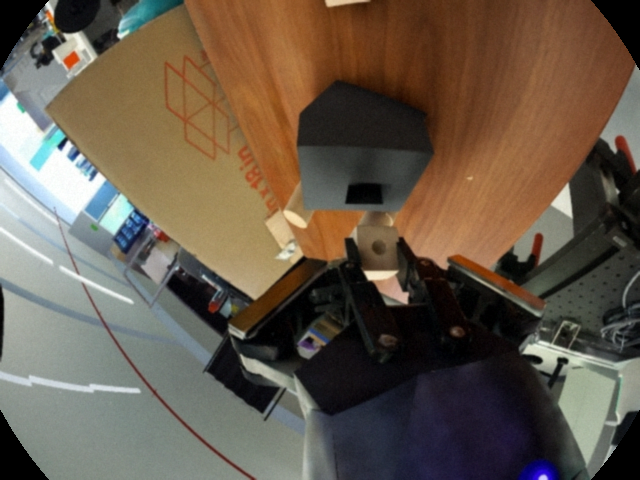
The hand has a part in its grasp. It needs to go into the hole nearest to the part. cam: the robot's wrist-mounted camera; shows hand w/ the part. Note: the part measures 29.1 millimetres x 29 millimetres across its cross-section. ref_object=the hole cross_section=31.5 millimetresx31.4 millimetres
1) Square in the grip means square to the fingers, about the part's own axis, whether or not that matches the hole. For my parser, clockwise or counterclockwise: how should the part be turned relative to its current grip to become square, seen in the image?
counterclockwise

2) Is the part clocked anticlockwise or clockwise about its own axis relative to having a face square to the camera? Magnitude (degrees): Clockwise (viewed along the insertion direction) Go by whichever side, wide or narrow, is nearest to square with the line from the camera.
clockwise, 19°

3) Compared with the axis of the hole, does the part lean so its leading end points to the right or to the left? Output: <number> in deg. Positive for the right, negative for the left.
0

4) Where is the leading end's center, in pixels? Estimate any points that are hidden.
[370, 233]

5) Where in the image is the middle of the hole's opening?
[367, 194]

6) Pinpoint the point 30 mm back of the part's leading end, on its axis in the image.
[373, 275]

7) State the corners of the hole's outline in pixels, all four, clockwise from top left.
[348, 182], [392, 184], [382, 205], [344, 204]

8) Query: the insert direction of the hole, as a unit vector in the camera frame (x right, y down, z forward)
[0.01, -0.94, 0.35]

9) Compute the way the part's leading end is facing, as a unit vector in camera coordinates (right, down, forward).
[0.00, -0.94, 0.35]

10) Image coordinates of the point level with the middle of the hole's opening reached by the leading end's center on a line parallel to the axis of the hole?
[367, 194]
